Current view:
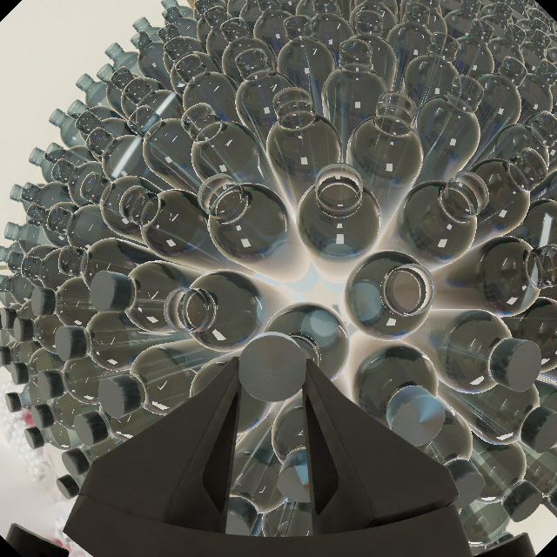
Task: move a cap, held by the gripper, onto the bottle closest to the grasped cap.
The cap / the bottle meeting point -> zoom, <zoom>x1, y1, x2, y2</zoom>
<zoom>210, 290, 340, 420</zoom>
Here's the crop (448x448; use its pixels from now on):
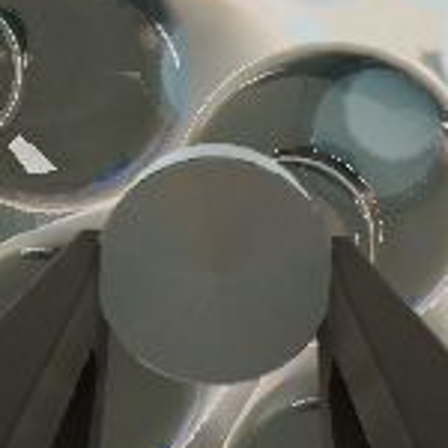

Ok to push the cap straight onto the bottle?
Not yet. Swing the cap's tail end 13 degrees left, pivoting on its leading end. Move the cap 7.3 mm right and 2.0 mm down in the image. Then slide it straight on.
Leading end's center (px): (215,246)
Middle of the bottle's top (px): (277,253)
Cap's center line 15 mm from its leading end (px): (214,272)
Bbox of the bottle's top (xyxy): [193, 166, 367, 336]
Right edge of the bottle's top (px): (367,255)
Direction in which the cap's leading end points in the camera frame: [-0.02, 0.12, 0.99]
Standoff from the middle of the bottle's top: 6.3 mm
